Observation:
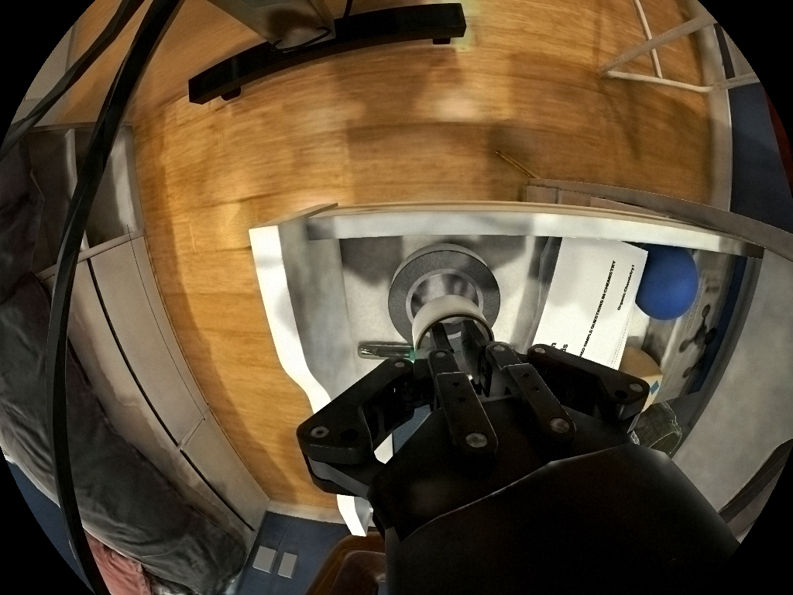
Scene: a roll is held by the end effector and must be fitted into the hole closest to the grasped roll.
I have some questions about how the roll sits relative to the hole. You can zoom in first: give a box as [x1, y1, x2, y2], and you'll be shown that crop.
[370, 240, 510, 380]
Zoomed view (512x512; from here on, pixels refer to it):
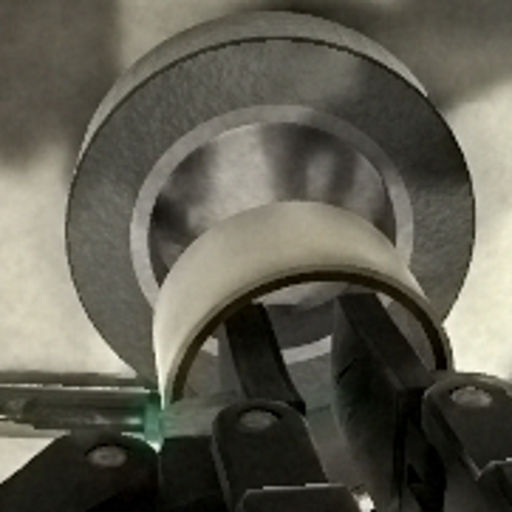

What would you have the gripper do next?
Tilt the roll's tail end 6° left, pivoting on its leading end. Then push it straight in.

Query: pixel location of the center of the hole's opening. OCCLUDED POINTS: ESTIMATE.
(273, 241)

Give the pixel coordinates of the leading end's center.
(285, 324)

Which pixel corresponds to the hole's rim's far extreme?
(289, 348)

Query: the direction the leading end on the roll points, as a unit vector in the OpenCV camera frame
[-0.02, -0.39, 0.92]

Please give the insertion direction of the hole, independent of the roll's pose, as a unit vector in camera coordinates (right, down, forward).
[0.08, -0.40, 0.91]

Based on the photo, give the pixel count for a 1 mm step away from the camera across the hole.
4.7

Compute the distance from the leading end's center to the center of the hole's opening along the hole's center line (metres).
0.0311

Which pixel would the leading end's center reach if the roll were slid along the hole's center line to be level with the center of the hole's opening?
(273, 245)

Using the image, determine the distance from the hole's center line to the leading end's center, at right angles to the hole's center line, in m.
0.0007
